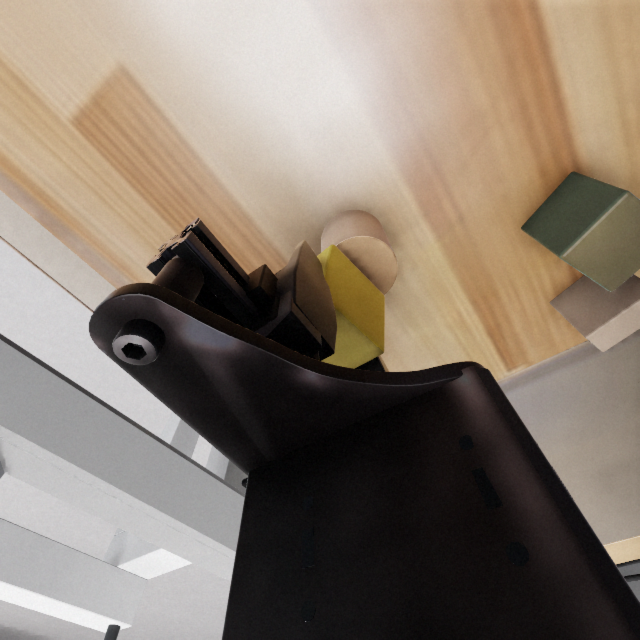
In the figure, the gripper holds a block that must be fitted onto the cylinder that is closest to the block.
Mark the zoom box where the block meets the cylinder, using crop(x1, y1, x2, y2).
crop(210, 170, 450, 410)
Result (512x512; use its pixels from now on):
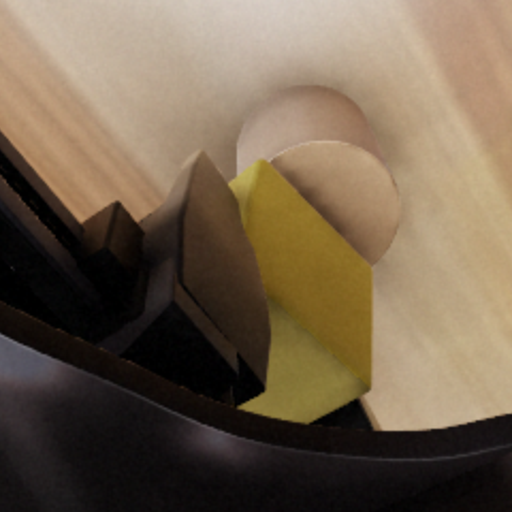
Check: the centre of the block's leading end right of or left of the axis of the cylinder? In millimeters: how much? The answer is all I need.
Left, 11.8 mm
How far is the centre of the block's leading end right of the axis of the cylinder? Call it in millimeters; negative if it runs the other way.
-11.8
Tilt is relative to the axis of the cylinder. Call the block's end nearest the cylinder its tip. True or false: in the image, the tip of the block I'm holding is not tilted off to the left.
True
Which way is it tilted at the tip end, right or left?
right
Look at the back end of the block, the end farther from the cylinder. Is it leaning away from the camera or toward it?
Away
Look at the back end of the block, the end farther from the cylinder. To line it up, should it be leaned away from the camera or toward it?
Toward it
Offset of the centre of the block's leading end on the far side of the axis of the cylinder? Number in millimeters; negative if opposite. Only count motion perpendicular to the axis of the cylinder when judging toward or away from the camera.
2.8
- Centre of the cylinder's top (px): (320, 219)
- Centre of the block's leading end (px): (255, 260)
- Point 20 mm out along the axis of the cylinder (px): (333, 280)
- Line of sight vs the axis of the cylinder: 28°
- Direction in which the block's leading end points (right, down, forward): [0.14, -0.64, 0.75]
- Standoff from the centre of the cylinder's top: 5.8 mm
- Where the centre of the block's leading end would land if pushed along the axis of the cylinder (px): (254, 244)
